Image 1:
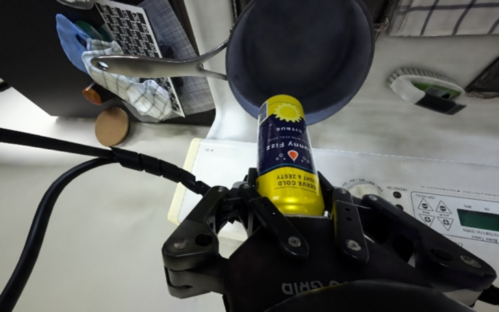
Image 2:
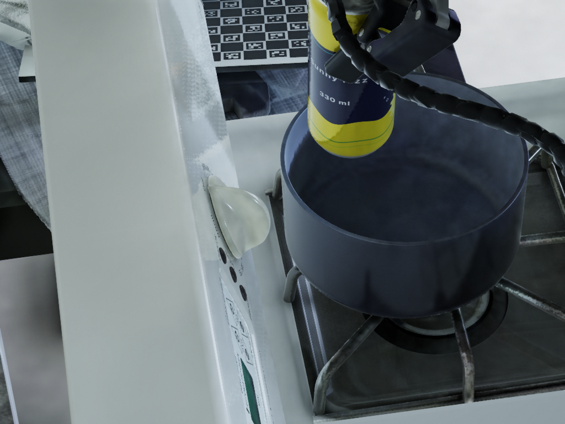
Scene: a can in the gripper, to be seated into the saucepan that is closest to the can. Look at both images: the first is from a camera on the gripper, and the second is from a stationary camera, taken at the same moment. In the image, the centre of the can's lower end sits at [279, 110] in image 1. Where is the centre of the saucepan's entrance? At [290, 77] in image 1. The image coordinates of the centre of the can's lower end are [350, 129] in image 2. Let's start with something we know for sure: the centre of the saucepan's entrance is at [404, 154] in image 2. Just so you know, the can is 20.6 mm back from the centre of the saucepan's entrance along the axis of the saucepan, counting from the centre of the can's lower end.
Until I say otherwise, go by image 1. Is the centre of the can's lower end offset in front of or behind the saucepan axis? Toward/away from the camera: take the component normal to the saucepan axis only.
Behind
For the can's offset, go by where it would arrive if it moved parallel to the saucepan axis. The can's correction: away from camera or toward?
Toward the camera.
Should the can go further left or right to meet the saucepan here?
right
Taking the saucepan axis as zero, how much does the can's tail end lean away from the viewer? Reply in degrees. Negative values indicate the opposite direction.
0
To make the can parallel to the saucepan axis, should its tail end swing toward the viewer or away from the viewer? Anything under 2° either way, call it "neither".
neither
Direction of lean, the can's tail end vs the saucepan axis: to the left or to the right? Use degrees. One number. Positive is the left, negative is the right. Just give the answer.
-8
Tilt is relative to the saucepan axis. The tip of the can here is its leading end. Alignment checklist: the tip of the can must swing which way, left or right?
right
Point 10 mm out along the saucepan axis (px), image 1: [290, 81]
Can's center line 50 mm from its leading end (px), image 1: [282, 138]
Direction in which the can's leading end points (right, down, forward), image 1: [0.06, -0.80, 0.60]
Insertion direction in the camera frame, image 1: [0.20, -0.79, 0.58]
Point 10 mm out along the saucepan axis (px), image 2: [404, 143]
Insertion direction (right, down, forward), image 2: [0.03, 0.69, 0.73]
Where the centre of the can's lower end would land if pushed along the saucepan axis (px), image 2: [350, 151]
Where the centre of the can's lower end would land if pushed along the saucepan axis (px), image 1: [281, 101]
